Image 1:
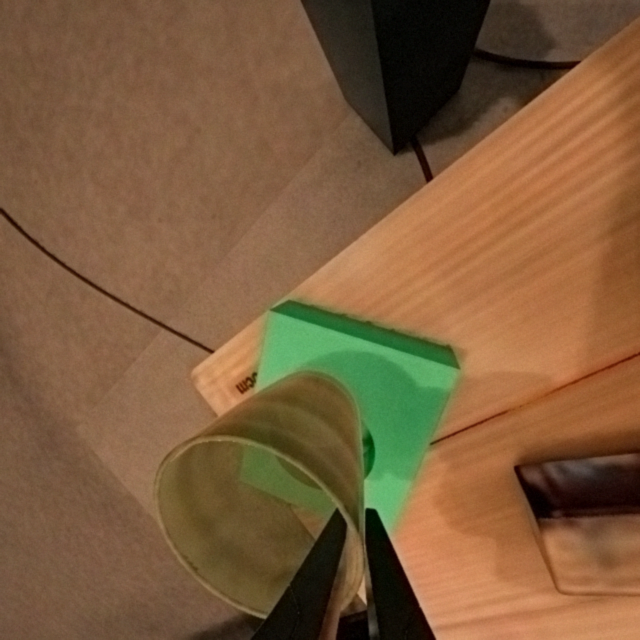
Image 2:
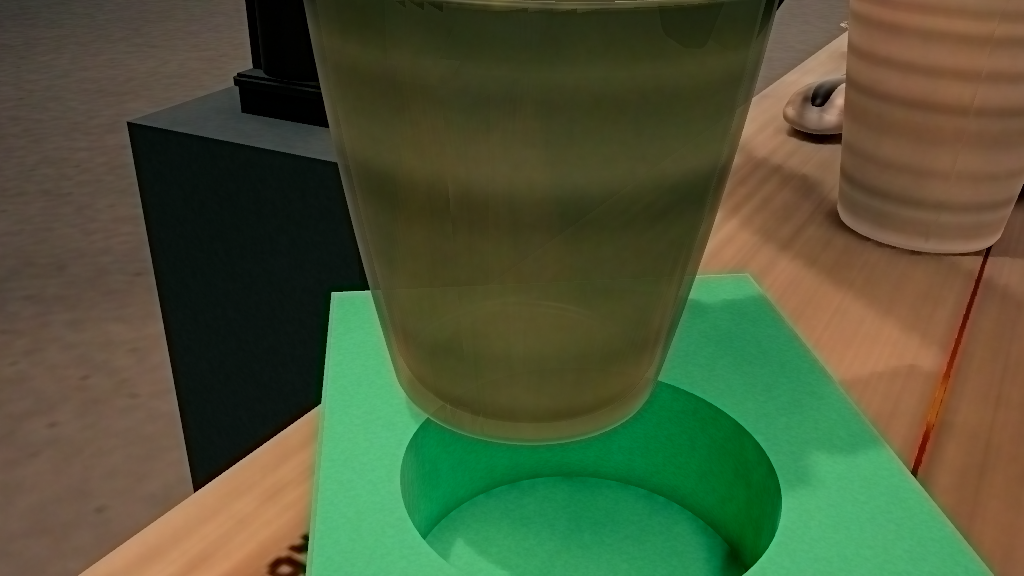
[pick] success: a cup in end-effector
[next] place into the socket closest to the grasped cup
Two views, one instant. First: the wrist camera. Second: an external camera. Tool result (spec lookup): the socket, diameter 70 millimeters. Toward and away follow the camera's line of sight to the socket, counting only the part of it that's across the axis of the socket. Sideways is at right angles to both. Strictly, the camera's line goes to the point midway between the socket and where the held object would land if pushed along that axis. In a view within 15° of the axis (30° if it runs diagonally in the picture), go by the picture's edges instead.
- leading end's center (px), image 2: (525, 370)
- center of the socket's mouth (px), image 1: (319, 445)
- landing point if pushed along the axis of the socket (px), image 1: (317, 405)
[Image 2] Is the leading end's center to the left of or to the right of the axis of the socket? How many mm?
13 mm left
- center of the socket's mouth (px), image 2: (588, 468)
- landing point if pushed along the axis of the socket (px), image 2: (525, 389)
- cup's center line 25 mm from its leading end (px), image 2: (529, 263)
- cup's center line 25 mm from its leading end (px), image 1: (301, 435)
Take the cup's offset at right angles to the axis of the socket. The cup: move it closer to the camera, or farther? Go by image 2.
Closer
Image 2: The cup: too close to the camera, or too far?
Too far
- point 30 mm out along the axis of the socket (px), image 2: (598, 329)
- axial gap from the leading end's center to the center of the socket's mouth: 5 mm
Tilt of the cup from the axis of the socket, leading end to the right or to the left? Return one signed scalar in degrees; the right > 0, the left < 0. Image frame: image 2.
-0.3
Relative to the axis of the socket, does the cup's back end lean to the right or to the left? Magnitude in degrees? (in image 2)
0.3 degrees right
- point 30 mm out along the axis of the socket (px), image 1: (304, 480)
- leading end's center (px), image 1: (315, 409)
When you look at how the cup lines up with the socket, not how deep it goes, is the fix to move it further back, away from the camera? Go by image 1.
Yes
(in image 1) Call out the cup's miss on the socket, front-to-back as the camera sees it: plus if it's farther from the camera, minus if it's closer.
-26 mm
